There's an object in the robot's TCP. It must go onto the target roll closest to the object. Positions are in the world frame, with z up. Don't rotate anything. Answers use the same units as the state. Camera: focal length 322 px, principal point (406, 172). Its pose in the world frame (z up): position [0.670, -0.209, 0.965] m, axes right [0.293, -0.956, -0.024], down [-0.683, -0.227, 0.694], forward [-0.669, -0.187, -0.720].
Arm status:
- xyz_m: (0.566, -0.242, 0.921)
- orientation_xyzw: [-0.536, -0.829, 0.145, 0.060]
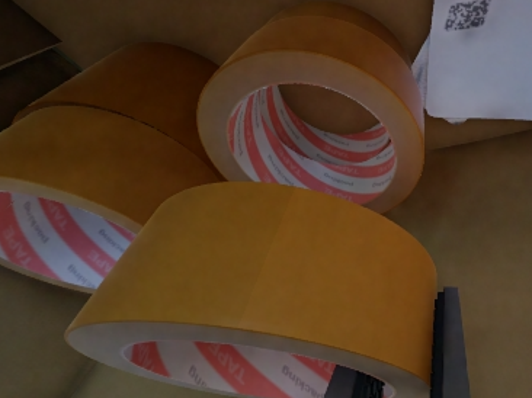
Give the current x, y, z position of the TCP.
(0.566, -0.242, 0.921)
